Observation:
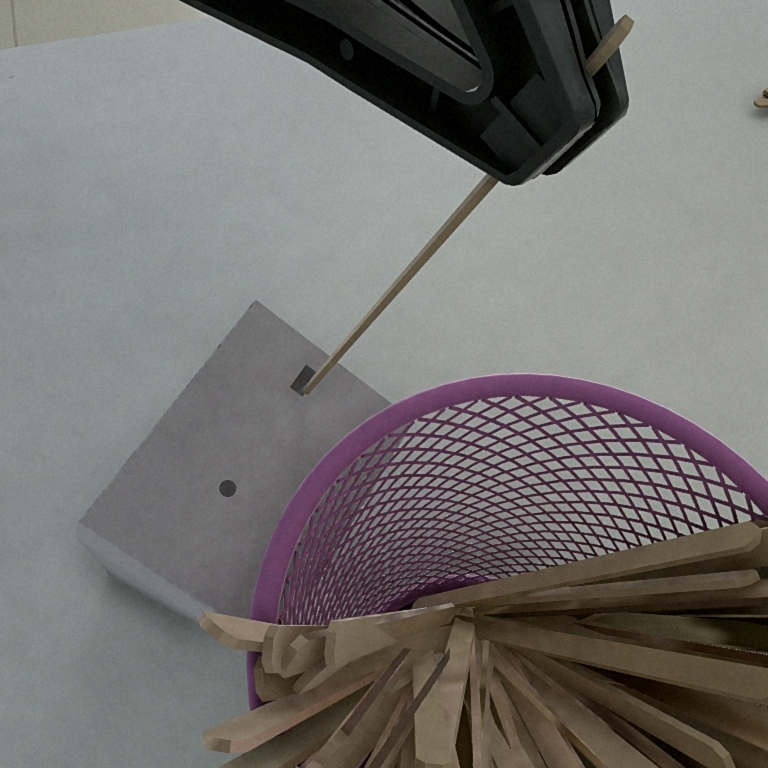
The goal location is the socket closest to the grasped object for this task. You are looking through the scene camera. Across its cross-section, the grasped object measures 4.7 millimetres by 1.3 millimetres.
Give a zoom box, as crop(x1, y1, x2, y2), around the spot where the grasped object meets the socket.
crop(270, 330, 370, 430)
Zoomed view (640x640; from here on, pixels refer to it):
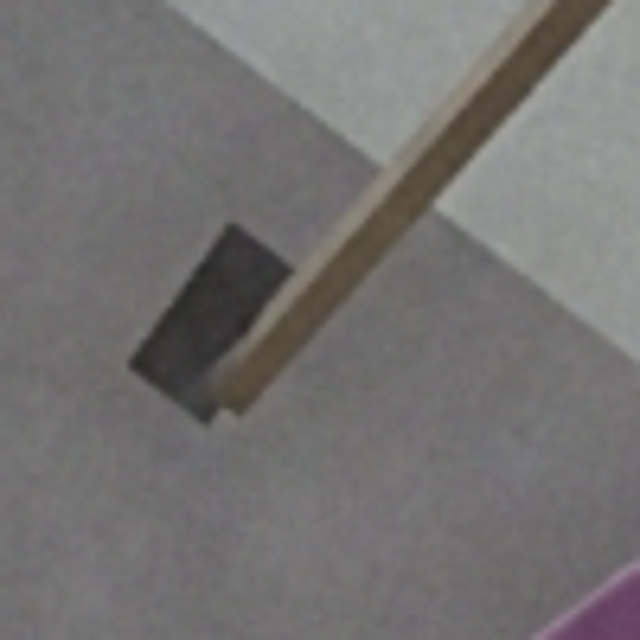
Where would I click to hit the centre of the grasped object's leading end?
[242, 373]
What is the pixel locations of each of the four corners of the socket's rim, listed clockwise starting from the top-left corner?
[230, 219], [311, 280], [208, 427], [125, 366]
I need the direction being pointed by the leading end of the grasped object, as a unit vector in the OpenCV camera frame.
[-0.40, 0.36, 0.84]
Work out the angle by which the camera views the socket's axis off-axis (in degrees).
23
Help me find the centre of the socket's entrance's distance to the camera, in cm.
17.4 cm
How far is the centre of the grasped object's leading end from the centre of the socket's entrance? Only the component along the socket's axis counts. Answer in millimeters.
2.5 mm
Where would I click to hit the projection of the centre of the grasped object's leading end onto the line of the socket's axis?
[239, 305]
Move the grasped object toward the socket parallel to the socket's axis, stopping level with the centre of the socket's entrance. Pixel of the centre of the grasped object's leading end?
[223, 390]
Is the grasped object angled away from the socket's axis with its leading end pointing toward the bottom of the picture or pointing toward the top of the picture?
down
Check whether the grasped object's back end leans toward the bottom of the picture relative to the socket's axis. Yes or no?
no
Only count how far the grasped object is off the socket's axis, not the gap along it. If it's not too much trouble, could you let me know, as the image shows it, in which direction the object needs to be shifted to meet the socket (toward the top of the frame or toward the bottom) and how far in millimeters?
Toward the top of the frame, 2.5 mm
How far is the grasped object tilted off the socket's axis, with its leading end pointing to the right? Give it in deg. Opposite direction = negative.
-1
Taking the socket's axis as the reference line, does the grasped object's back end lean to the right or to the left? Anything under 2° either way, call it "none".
none
